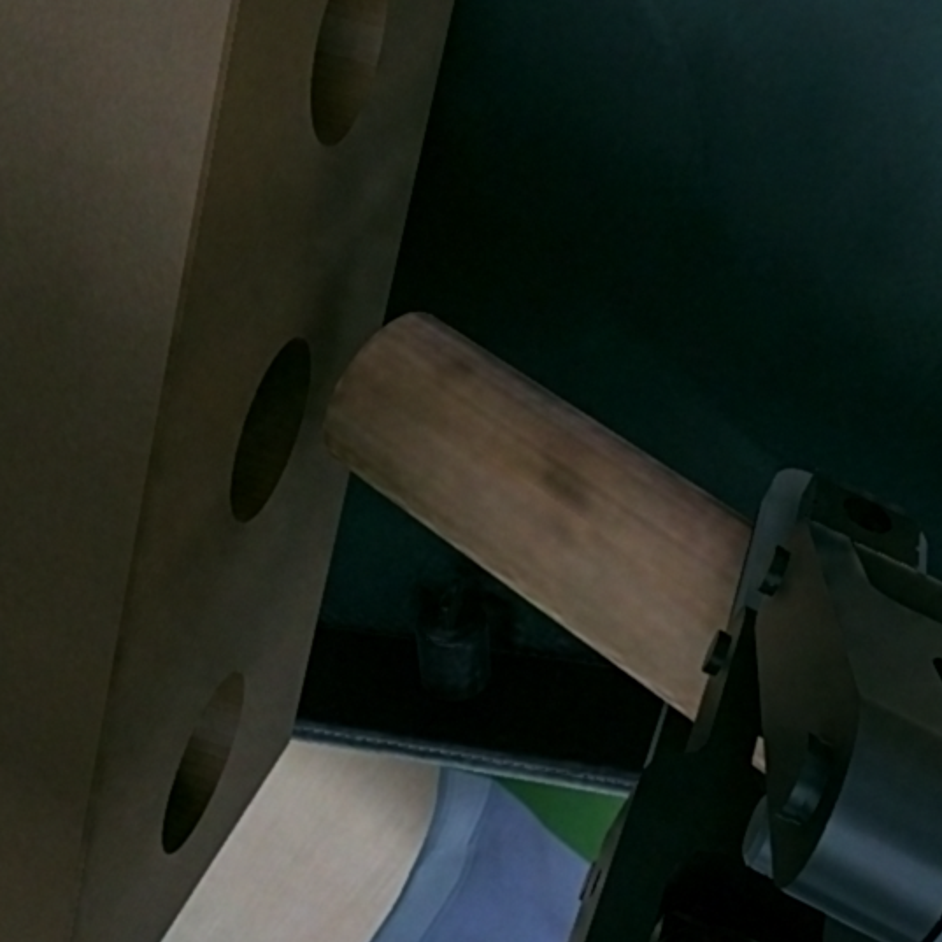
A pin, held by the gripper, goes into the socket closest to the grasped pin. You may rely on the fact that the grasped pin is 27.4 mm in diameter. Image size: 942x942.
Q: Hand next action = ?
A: Swing the pin's rear end 17° up in the image and 13° farther from the camera, pivoting on its leading end. Shift the pin 11.6 mm down in the image and 9.0 mm closer to the camera. Then slide it straight in.

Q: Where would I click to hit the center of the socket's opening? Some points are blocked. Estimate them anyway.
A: [273, 429]

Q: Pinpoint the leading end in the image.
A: [378, 382]

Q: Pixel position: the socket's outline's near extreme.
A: [243, 424]

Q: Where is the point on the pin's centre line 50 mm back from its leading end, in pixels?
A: [636, 560]

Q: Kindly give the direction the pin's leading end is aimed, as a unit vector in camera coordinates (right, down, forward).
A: [-0.79, -0.49, 0.36]

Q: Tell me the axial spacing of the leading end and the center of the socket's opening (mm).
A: 11.6 mm

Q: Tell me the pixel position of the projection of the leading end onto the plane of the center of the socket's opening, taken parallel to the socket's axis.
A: [310, 362]

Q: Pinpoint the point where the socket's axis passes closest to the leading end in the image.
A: [344, 450]

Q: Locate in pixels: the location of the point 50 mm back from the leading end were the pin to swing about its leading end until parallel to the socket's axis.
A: [681, 470]
